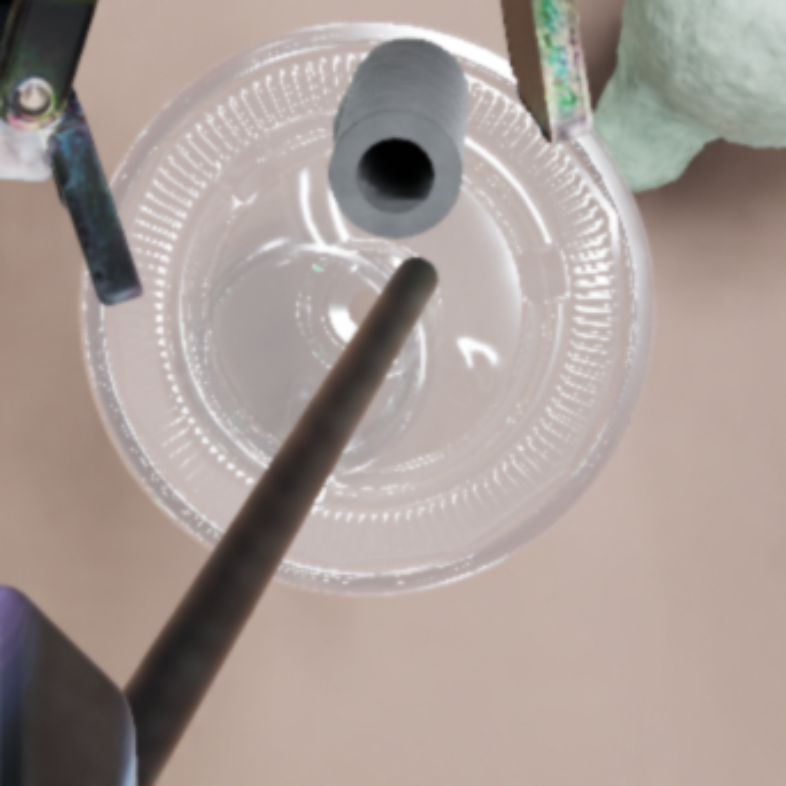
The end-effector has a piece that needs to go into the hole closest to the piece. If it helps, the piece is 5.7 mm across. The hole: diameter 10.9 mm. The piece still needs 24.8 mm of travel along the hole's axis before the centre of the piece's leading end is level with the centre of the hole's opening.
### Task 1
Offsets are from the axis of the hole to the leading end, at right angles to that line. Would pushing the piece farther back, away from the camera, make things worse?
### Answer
Yes
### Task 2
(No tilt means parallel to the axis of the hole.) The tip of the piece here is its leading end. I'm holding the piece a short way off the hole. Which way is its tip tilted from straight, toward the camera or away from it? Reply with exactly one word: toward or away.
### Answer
away
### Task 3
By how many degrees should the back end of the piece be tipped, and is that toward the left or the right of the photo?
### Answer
7°, toward the right.
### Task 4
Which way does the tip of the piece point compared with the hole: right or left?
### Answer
Right
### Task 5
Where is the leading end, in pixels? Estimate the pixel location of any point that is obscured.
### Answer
[416, 278]
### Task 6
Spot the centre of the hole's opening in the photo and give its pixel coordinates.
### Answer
[395, 176]
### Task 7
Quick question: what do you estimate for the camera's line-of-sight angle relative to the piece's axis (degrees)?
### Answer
16 degrees
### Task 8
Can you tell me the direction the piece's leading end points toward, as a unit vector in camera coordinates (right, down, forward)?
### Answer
[0.24, -0.34, 0.91]
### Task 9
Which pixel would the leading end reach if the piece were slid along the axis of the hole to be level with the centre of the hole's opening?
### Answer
[423, 220]
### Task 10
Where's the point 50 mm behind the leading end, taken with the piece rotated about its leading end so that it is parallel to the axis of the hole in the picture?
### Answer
[397, 428]
